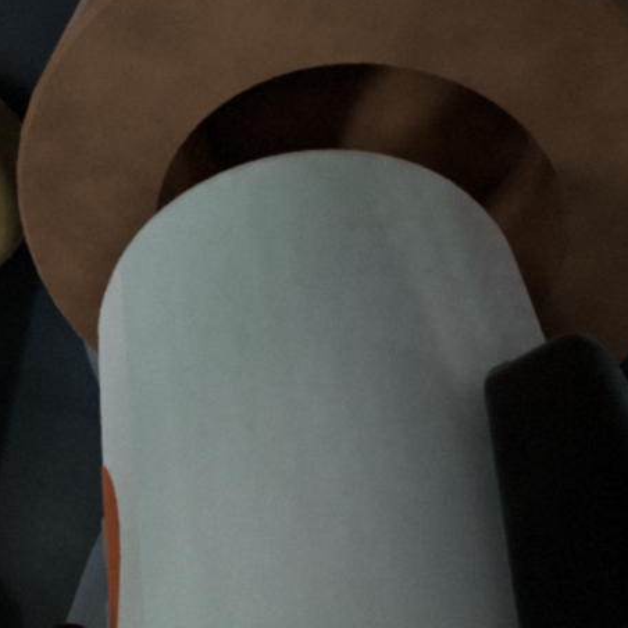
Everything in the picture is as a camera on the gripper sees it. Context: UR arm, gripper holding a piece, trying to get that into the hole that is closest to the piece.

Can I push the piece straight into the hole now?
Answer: Not yet. Swing the piece's tail end 11 deg to the left, pivoting on its leading end. Shift the piece 4 mm to the right and 3 mm nearer to the camera. Then guide it straight in.

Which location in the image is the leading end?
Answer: [314, 312]

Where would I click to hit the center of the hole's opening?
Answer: [363, 247]

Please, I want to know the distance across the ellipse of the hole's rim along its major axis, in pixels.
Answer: 411 px

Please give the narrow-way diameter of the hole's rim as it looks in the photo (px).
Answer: 323 px

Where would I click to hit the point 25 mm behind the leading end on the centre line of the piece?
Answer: [364, 564]

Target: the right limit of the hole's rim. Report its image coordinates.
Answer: [564, 259]

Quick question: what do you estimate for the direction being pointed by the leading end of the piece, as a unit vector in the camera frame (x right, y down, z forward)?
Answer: [-0.21, -0.65, 0.73]

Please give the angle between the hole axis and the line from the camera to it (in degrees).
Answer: 39 deg

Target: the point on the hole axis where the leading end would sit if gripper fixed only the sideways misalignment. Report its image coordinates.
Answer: [362, 288]

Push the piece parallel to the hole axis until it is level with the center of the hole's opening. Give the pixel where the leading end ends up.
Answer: [317, 270]
